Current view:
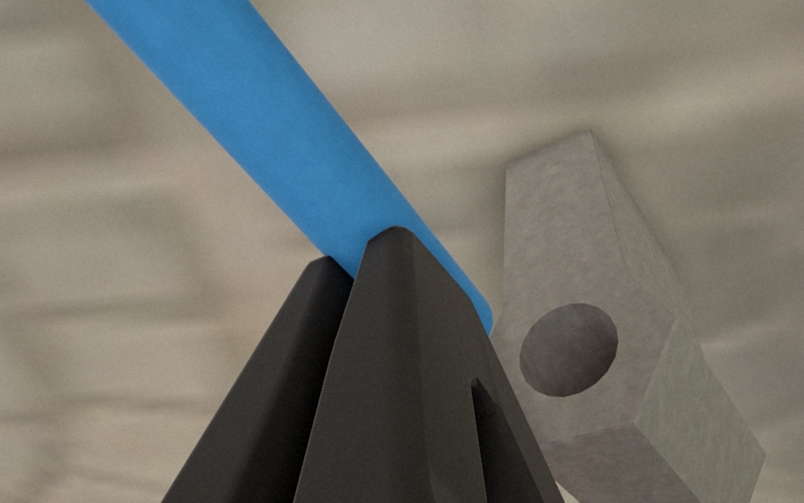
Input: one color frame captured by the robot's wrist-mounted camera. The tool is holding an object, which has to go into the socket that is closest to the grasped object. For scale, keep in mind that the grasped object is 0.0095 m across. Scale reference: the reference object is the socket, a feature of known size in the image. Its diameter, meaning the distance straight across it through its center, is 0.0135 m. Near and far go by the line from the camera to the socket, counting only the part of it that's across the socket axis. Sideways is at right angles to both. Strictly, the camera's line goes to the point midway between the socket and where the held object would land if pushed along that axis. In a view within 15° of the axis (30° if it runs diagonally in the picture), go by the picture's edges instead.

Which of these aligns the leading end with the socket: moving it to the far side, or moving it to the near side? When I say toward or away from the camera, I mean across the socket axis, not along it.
Far side
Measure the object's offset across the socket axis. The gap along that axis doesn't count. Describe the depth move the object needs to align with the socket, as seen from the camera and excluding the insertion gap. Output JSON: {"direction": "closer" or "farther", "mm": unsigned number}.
{"direction": "farther", "mm": 4.1}
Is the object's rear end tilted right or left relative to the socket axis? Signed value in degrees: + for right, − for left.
3
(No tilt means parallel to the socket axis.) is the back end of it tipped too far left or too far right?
right
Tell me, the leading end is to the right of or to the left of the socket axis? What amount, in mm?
8.4 mm left
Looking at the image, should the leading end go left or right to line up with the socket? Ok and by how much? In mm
8.4 mm right
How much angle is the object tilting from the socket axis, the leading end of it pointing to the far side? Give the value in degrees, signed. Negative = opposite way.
5
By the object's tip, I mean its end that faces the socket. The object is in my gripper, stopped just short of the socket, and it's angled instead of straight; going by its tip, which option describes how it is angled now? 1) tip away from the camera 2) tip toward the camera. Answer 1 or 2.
1
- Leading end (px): (455, 332)
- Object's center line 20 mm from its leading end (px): (367, 230)
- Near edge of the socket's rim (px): (599, 380)
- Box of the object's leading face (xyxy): [417, 294, 496, 371]
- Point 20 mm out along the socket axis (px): (495, 265)
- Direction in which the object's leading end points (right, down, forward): [0.46, 0.54, 0.71]
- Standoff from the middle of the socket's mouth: 20.7 mm
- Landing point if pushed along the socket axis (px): (536, 412)
